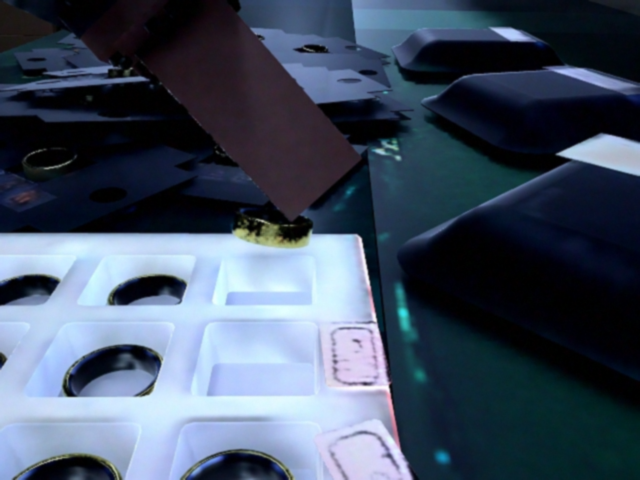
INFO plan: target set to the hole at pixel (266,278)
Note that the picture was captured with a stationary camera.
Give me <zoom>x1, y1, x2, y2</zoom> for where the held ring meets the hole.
<zoom>200, 190, 390, 380</zoom>
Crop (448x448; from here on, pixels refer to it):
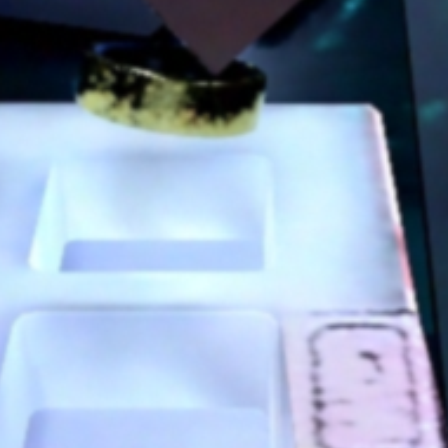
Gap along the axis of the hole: 6 mm
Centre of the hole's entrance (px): (157, 209)
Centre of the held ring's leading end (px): (167, 115)
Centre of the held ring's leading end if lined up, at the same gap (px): (156, 166)
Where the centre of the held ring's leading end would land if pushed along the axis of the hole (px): (168, 155)

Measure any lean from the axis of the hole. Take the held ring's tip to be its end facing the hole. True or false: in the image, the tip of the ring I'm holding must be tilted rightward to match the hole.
True

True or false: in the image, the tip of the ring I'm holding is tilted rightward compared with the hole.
False
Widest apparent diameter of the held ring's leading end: 185 px
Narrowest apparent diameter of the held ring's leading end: 39 px
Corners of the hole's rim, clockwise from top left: (56, 155), (268, 155), (272, 270), (29, 270)

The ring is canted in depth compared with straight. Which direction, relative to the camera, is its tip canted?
Toward the camera
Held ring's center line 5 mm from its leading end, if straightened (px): (166, 79)
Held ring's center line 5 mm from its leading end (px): (173, 76)

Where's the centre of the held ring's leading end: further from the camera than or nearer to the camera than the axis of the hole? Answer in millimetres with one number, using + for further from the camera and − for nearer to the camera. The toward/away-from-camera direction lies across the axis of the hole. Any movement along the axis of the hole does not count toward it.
+14

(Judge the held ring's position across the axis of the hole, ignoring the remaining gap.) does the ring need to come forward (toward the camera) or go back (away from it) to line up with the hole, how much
forward, 14 mm
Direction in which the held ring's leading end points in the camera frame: [-0.16, 0.97, 0.20]
